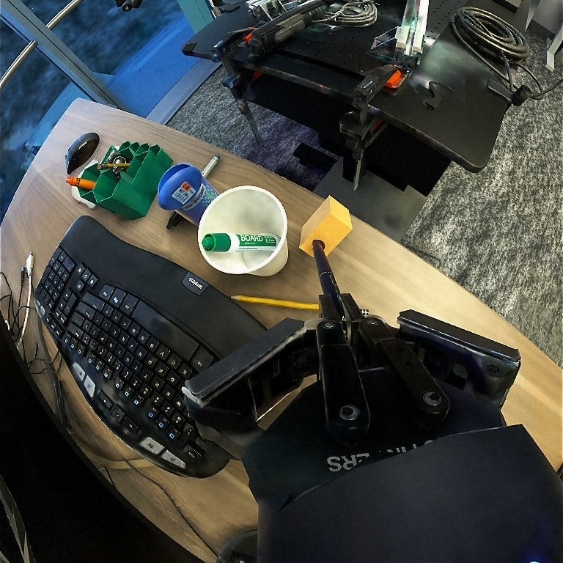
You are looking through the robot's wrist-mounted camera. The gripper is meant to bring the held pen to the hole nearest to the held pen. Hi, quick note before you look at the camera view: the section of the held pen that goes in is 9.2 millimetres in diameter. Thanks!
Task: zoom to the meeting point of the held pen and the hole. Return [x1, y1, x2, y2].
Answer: [270, 200, 370, 300]
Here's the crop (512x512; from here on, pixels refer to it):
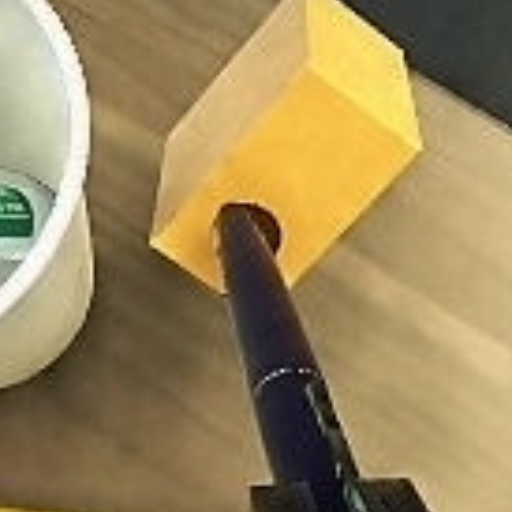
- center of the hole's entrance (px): (245, 235)
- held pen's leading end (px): (231, 214)
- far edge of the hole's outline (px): (243, 267)
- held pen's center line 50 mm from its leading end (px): (270, 336)
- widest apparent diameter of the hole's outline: 73 px
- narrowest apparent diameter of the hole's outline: 64 px
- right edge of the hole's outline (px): (282, 238)
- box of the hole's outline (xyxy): [209, 203, 281, 267]
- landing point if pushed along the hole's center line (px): (232, 196)

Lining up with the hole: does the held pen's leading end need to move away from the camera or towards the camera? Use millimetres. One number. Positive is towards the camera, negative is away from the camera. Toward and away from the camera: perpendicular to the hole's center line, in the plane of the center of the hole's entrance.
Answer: -8

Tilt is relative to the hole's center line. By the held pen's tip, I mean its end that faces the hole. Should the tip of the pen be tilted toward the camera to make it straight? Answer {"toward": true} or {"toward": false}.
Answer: {"toward": true}

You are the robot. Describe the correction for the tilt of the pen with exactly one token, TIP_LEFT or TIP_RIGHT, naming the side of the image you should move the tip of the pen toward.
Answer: TIP_RIGHT

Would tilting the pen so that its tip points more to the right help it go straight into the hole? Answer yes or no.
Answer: yes
